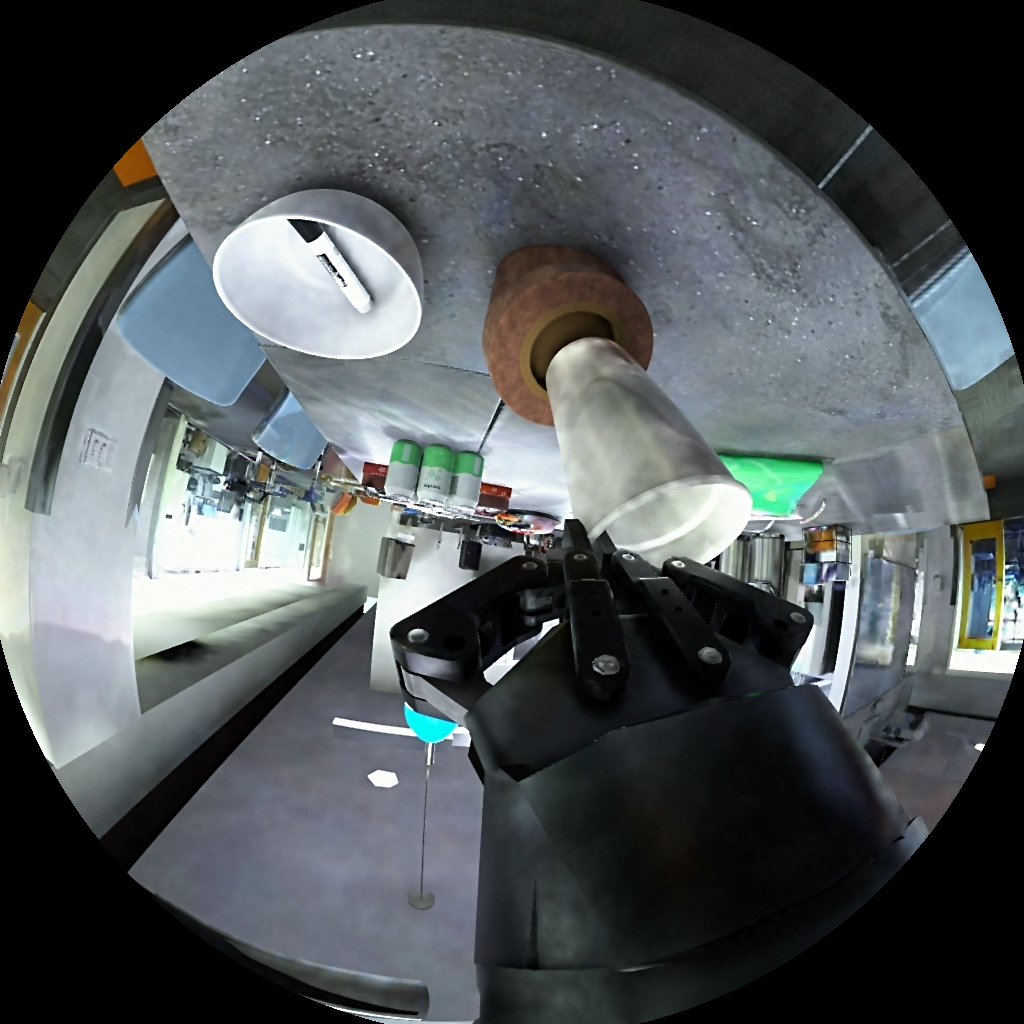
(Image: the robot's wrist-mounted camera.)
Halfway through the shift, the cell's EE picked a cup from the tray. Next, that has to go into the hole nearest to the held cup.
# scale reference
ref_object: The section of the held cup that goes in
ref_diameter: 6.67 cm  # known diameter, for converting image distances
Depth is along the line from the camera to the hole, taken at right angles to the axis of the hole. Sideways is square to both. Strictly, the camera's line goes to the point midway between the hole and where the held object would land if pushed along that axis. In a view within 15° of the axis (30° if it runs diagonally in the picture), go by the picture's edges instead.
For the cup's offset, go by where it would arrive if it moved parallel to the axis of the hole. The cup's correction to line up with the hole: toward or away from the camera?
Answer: Toward

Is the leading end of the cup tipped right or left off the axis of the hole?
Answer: right

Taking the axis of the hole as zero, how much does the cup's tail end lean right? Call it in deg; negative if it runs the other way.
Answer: -6

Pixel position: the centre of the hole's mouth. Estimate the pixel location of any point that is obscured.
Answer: (577, 356)

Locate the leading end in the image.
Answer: (588, 375)

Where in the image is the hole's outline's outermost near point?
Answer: (548, 323)

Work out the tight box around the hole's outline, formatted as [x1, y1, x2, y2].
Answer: [529, 311, 620, 397]

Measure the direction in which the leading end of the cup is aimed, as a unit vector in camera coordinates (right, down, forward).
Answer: [-0.13, -0.79, 0.61]

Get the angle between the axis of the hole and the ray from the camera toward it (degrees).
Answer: 32 degrees

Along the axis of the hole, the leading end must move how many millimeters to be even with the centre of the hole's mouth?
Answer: 3.4 mm

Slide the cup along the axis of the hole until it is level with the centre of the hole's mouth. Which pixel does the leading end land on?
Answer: (587, 373)
